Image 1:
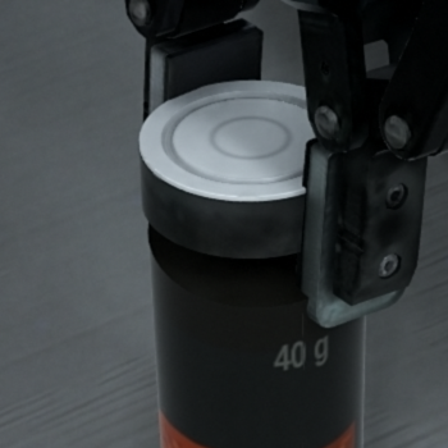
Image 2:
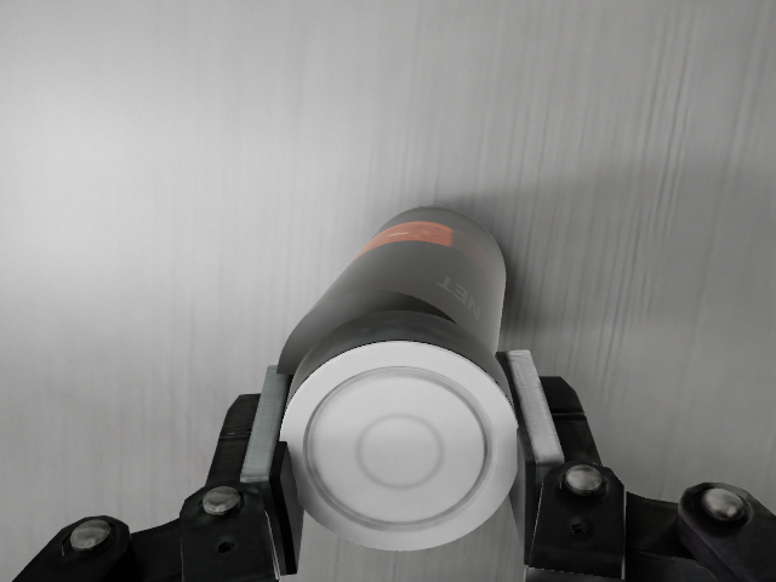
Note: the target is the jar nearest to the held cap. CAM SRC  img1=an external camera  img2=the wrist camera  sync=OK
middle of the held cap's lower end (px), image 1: [251, 197]
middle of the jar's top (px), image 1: [257, 228]
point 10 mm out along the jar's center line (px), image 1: [256, 187]
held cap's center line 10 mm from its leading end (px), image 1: [250, 150]
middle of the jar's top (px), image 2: [380, 395]
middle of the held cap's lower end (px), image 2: [399, 413]
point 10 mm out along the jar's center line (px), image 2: [371, 417]
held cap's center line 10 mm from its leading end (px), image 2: [399, 443]
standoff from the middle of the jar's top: 3.8 mm
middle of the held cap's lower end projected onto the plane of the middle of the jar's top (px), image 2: [402, 405]
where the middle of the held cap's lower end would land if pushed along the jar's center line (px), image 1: [252, 212]

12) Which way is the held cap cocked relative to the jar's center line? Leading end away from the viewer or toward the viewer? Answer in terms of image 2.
toward

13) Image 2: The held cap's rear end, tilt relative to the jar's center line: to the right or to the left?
right

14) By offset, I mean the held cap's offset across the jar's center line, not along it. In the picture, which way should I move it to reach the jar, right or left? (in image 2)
left
